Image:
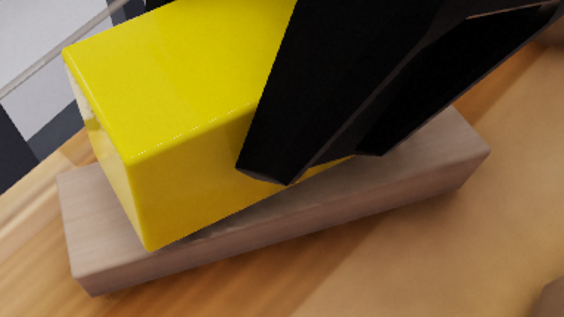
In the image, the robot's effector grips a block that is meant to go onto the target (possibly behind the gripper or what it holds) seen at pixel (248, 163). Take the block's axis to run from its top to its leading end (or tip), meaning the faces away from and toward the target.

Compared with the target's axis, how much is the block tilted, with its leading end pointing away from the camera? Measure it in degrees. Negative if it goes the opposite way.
-3
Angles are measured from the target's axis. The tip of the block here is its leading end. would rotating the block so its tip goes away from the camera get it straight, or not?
yes
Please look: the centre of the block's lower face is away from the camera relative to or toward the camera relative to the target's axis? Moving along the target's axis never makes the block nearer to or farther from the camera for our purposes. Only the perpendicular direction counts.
Away
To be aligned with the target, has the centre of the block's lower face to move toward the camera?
Yes
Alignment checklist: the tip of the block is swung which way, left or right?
left
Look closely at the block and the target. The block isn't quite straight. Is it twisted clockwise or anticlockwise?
anticlockwise
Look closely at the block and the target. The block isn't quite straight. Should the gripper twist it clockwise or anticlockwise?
clockwise
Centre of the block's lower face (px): (244, 142)
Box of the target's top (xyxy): [52, 55, 498, 280]
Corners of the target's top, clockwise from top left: (52, 173), (413, 55), (498, 150), (70, 280)
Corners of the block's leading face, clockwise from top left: (93, 153), (321, 51), (413, 130), (148, 255)
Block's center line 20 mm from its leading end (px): (253, 72)
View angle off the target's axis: 34°
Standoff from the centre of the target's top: 3 mm
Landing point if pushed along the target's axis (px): (243, 150)
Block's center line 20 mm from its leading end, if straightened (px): (246, 75)
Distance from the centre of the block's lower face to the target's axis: 4 mm
